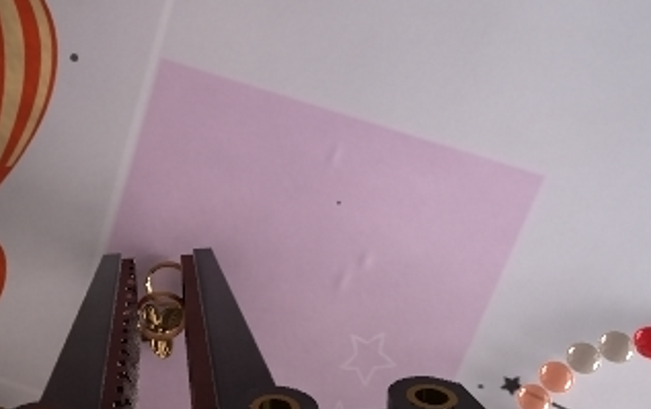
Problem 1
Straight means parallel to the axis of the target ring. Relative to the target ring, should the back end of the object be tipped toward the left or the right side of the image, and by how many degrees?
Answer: Toward the left side, 9 degrees
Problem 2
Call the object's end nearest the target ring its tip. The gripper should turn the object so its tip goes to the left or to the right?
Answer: So the tip goes to the right.
